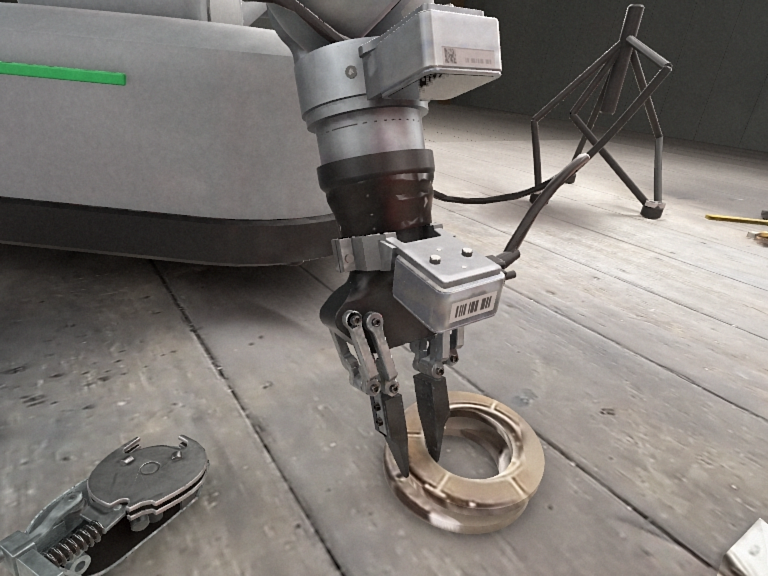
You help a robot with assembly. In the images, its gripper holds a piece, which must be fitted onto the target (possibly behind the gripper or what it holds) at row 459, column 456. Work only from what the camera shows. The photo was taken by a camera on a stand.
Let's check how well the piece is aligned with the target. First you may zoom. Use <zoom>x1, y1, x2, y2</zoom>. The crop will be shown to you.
<zoom>250, 256, 570, 576</zoom>
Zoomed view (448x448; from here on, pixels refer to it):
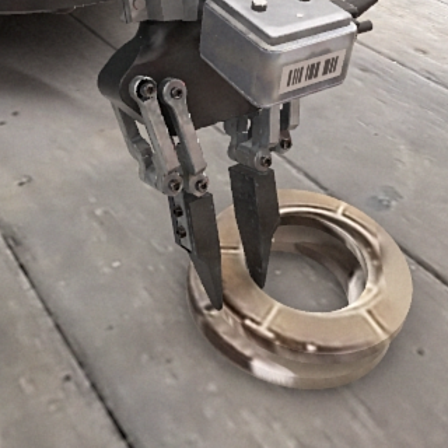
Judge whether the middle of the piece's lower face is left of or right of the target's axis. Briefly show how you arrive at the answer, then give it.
Lower end at (303, 269), target at (289, 285)
Gap along the axis ≈ 5.5 mm
Pushed straight on, it lands at (301, 277)
Its miss has a component of 10.2 px right
Scale that way ≈ 2.05 px/mm
Offset = 10.2 / 2.05 = 5.0 mm
=> right
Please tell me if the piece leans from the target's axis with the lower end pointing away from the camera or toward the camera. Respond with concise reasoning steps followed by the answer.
If it were straight, the piece would be seen about 47° from end-on
It's seen about 43° from end-on
Its back end leans 47 - 43 = 4° toward the camera, so its lower end points away from the camera
=> away
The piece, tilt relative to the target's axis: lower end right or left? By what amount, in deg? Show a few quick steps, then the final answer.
Lower end at (303, 269)
10 mm back along its center line: (306, 255)
If it were straight, that would be at (306, 254)
The difference has a component of 0.2 px left
At about 2.08 px/mm, that's 0.2 / 2.08 = 0.1 mm
Its back end leans asin(0.1 / 10) = 1° that way, so its lower end points right
=> right, 1°
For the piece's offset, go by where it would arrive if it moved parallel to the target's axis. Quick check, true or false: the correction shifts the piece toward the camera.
True
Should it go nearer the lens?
Yes
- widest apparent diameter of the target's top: 216 px
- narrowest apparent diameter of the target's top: 155 px
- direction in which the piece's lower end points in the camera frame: [-0.05, 0.87, 0.49]
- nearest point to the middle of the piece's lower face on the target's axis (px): (291, 276)
